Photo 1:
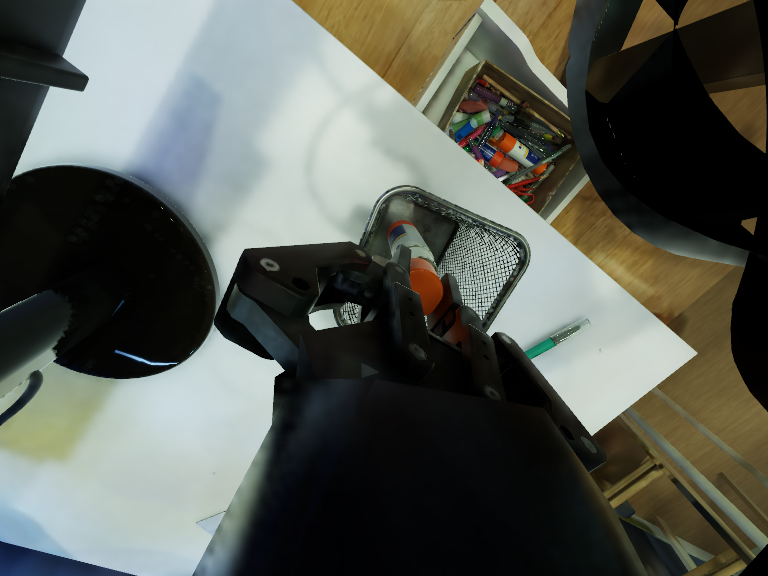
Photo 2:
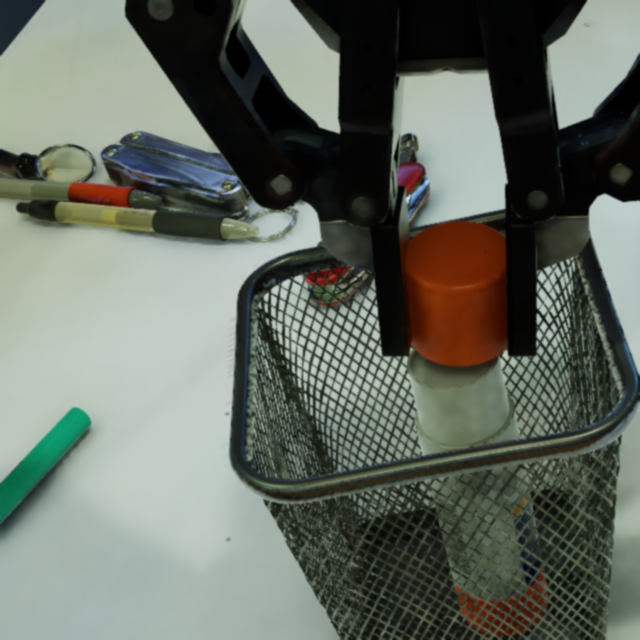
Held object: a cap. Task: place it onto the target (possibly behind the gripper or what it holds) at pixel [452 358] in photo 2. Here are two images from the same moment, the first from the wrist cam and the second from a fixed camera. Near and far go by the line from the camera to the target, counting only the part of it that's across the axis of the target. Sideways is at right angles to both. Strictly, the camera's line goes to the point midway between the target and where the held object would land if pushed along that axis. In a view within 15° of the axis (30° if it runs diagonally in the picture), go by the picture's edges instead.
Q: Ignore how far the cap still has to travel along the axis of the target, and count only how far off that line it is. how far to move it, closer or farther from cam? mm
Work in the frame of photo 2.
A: closer, 2.2 mm
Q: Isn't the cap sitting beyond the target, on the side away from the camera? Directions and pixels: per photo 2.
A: Yes
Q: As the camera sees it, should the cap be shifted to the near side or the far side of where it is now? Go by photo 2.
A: the near side
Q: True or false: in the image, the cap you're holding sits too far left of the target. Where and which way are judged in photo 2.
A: False
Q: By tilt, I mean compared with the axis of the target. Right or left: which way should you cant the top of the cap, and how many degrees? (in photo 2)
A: Left, 5.8 degrees
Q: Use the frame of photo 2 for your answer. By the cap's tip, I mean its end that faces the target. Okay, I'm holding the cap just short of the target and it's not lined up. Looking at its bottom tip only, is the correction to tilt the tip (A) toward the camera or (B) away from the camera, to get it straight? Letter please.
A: A
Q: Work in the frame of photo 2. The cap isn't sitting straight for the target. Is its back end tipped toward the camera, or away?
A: Toward
